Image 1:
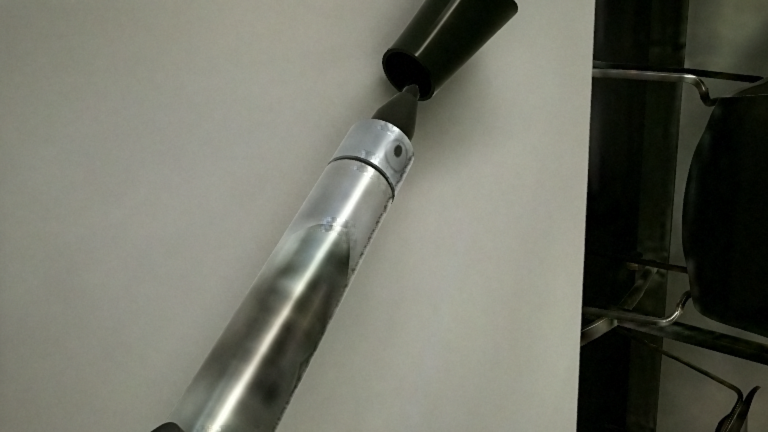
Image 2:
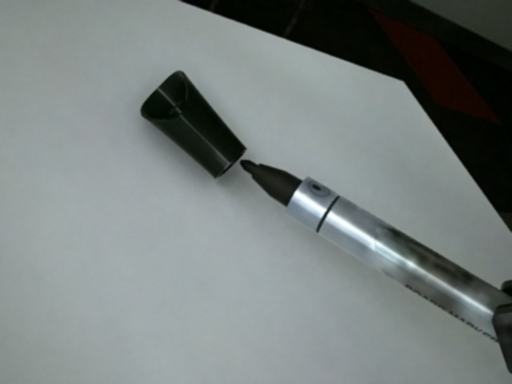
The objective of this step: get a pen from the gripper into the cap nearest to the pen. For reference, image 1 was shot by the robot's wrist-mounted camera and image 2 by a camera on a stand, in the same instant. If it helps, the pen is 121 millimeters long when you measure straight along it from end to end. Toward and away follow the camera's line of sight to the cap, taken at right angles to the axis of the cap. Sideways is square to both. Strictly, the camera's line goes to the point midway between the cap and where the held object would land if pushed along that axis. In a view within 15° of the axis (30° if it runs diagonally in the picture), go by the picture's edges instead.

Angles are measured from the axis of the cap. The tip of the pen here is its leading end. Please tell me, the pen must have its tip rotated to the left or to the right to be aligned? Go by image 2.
To the right.
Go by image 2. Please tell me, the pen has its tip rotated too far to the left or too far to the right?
Too far to the left.
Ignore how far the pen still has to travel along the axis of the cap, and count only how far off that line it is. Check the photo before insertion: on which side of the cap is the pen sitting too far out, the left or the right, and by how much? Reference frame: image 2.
The right, 3.0 mm
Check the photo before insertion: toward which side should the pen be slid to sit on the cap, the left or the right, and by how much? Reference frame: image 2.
The left, 3.0 mm
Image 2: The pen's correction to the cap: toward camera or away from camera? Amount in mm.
Toward camera, 0.9 mm.
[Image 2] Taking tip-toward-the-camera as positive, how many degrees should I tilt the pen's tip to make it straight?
11 degrees
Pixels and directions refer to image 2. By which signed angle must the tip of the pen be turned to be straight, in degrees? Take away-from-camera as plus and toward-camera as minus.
-11°
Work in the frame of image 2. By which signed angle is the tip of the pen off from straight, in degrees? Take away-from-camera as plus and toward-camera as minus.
+11°
